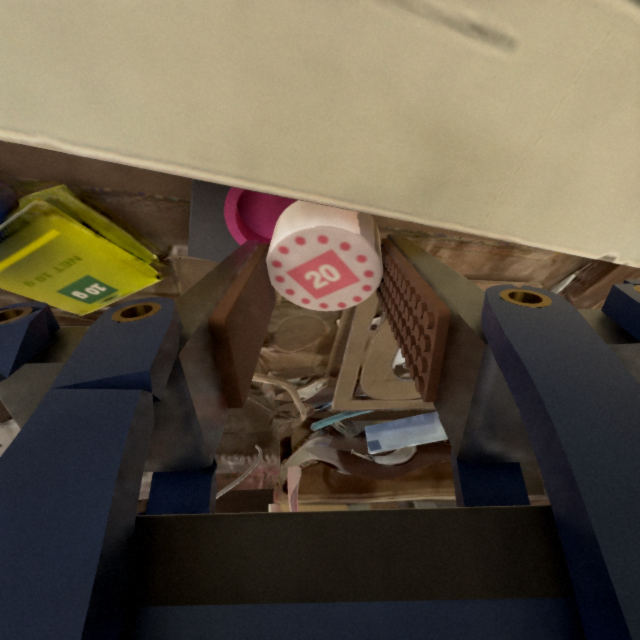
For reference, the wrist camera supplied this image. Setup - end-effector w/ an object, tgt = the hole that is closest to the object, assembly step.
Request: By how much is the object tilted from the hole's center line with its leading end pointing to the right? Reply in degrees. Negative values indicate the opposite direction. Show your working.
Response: Leading end at [326, 243]
10 mm back along its center line: [324, 263]
If it were straight, that would be at [330, 263]
The difference has a component of 5.6 px to the left
At about 3.2 px/mm, that's 5.6 / 3.2 = 1.7 mm
Its rear end leans asin(1.7 / 10) = 10° that way, so its leading end points to the right
Answer: +10

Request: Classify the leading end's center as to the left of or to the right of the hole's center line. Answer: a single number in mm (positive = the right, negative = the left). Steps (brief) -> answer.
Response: Leading end at [326, 243], hole at [282, 218]
Gap along the axis ≈ 25.8 mm
Pushed straight in, it lands at [318, 198]
Its miss has a component of 38.0 px to the right
Scale that way ≈ 2.57 px/mm
Offset = 38.0 / 2.57 = 14.8 mm
Answer: +14.8

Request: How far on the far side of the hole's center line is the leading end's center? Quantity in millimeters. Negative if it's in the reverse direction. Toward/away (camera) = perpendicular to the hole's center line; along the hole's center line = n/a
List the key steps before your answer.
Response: Leading end at [326, 243], hole at [282, 218]
Gap along the axis ≈ 25.8 mm
Pushed straight in, it lands at [318, 198]
Its miss has a component of 16.0 px nearer to the camera
Scale that way ≈ 2.27 px/mm
Offset = 16.0 / 2.27 = 7.0 mm
Answer: -7.0

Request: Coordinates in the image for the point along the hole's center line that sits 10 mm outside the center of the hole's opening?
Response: [283, 234]

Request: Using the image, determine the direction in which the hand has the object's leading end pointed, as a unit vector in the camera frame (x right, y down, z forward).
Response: [0.07, -0.79, 0.61]
